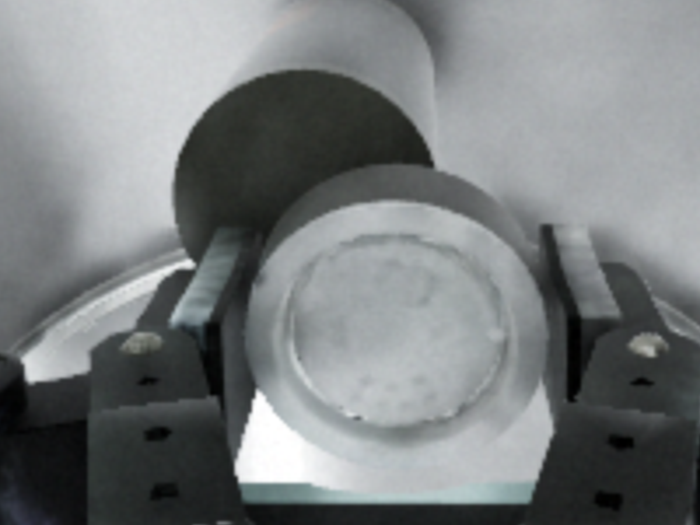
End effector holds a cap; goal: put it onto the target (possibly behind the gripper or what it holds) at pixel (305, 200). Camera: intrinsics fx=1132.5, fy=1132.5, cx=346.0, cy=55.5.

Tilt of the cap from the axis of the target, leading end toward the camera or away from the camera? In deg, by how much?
Toward, 7°

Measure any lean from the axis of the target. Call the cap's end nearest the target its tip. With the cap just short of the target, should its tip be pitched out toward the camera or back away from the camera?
Back away from the camera

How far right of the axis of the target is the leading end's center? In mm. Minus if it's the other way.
15.2

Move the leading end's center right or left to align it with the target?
Left

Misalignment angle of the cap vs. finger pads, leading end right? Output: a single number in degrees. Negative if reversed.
0

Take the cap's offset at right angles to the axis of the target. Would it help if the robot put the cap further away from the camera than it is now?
No

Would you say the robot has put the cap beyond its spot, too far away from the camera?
Yes
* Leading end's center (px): (397, 293)
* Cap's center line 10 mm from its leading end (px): (396, 331)
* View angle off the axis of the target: 19°
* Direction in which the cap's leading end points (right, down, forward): [0.06, -0.31, 0.95]
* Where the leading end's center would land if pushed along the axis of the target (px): (398, 270)
